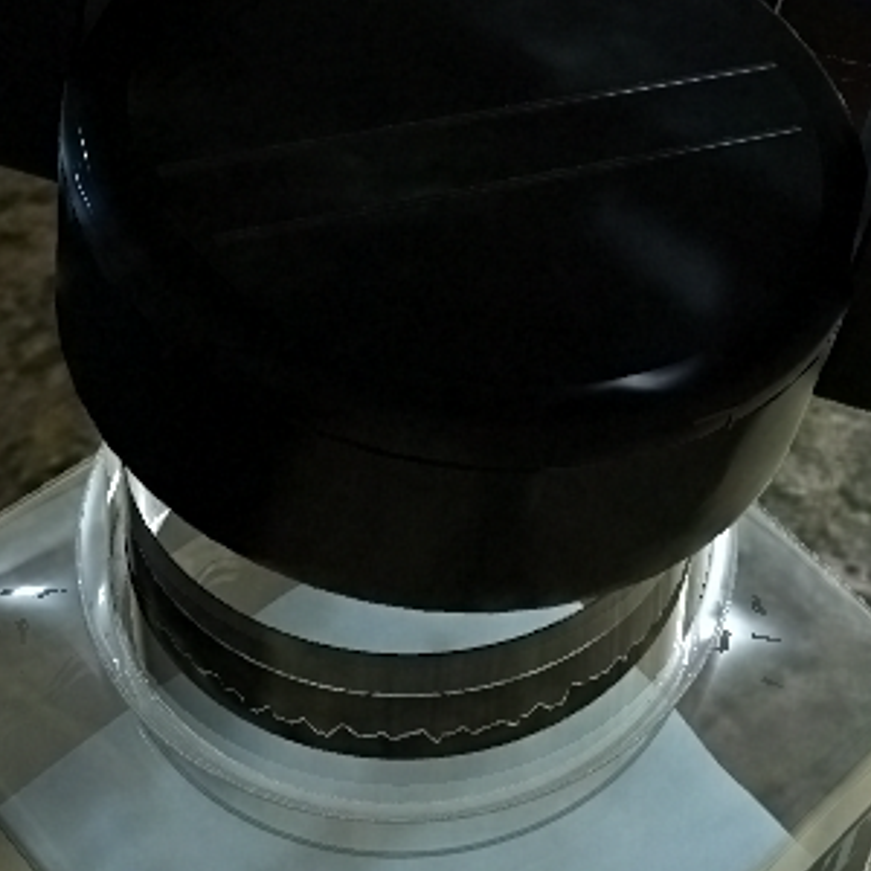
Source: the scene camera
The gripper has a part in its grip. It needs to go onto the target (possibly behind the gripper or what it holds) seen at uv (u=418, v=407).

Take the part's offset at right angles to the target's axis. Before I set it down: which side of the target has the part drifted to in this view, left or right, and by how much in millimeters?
Right, 2 millimeters

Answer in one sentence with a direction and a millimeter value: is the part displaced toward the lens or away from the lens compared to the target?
It is displaced 4 mm toward the lens.

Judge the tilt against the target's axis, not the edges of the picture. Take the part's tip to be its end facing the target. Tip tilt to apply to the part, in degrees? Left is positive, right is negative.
-7°

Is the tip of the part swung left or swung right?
It's swung left.
